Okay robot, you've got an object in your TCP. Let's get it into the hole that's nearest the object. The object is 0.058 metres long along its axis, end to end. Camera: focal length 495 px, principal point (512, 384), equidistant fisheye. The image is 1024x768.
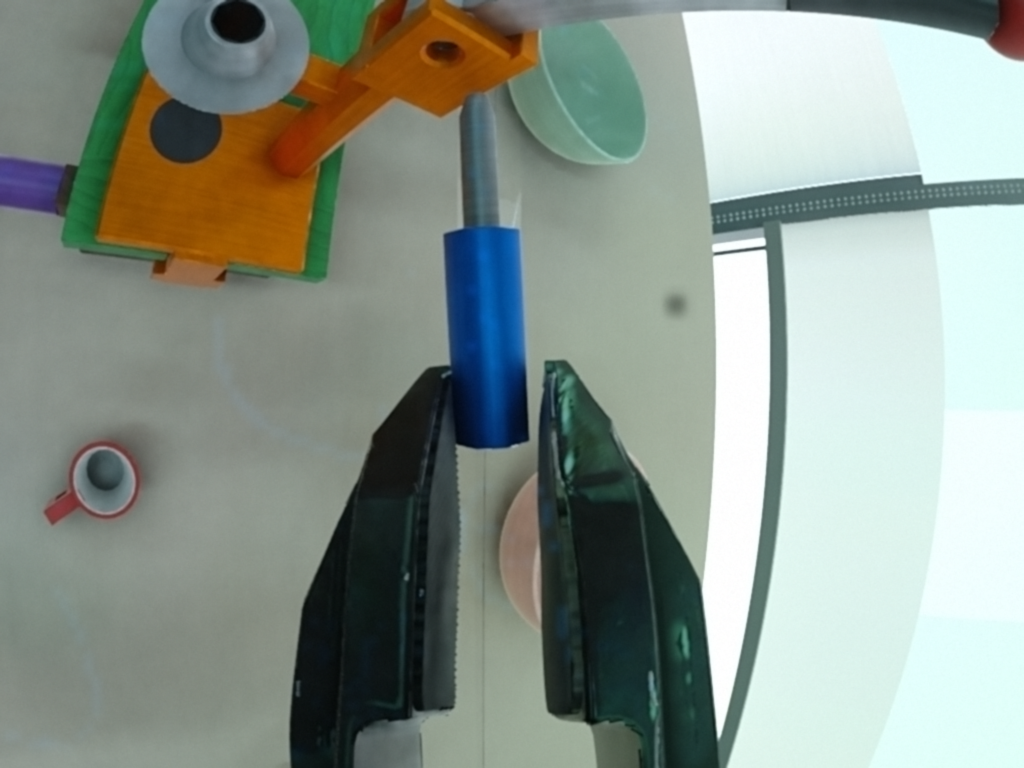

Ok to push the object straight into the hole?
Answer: Not yet. Swing the object's rear end 7° left and 9° to the near side, pivoting on its leading end. Shift the object 7 mm left and 2 mm to the far side. Then guide it straight in.
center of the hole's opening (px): (442, 54)
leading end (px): (476, 95)
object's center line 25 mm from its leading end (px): (482, 236)
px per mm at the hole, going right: 5.6
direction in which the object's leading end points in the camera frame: [-0.05, -0.99, -0.15]
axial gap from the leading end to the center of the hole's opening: 10 mm
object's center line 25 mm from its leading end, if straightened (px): (464, 230)
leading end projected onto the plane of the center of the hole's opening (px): (480, 52)
